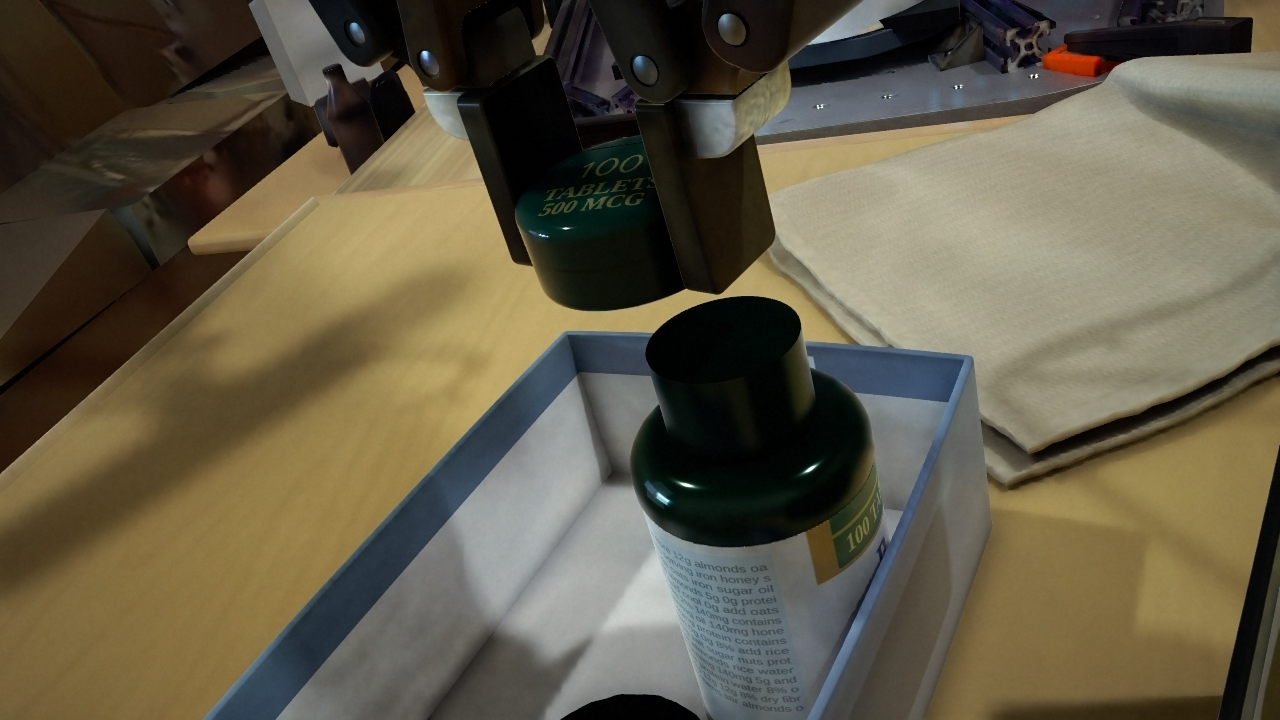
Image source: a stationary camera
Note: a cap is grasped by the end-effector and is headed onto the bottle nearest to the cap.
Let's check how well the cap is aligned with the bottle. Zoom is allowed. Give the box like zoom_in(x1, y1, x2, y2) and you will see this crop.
zoom_in(470, 80, 970, 580)
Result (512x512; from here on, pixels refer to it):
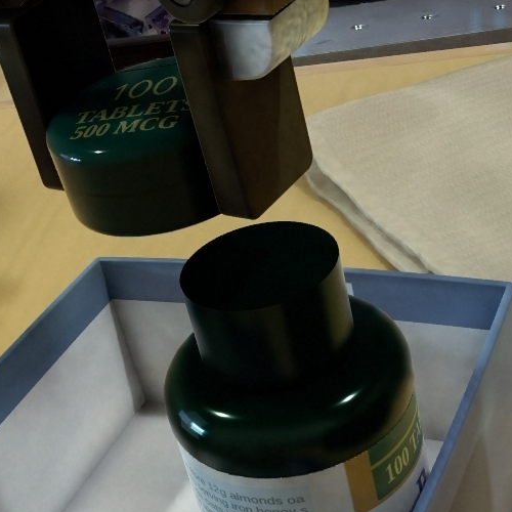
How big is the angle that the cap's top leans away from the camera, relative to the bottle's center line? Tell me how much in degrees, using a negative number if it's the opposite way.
-1
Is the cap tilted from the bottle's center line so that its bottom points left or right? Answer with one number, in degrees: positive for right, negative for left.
1
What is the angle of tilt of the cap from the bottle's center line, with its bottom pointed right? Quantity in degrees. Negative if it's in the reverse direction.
1
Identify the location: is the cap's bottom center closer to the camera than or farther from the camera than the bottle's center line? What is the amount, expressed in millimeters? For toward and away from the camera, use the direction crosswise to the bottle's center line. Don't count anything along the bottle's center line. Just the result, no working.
10.2 mm farther
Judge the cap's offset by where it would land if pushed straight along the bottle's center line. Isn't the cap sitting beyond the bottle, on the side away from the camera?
Yes
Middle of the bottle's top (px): (258, 263)
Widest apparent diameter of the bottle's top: 162 px
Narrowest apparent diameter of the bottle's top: 83 px
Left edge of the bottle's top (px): (179, 284)
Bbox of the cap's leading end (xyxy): [74, 131, 273, 239]
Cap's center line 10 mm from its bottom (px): (157, 136)
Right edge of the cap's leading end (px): (271, 152)
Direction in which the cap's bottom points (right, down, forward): [0.27, 0.81, 0.52]
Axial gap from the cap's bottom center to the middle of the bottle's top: 16.4 mm
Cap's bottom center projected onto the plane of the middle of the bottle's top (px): (192, 253)
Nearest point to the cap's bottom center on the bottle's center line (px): (239, 189)
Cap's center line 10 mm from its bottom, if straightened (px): (159, 135)
